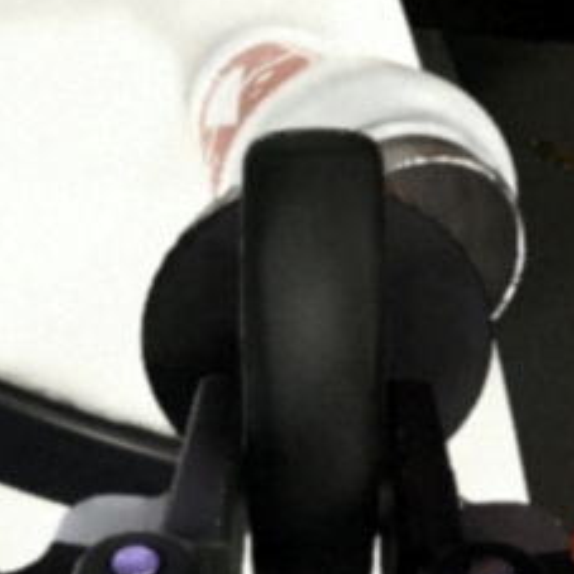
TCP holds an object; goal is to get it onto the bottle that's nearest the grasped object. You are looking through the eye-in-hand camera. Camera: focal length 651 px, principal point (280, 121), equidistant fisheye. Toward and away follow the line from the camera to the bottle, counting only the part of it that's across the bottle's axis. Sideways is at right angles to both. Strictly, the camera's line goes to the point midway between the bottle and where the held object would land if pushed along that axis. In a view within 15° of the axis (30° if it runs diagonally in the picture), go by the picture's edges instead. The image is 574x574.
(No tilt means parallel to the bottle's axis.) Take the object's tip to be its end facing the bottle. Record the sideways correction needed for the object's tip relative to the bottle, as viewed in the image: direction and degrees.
Left, 9°
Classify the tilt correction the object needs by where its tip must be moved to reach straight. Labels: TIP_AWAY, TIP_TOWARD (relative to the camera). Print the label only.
TIP_TOWARD
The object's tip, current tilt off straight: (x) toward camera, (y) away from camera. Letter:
y
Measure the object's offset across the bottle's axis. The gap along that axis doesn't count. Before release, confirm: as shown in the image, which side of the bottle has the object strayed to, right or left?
Left
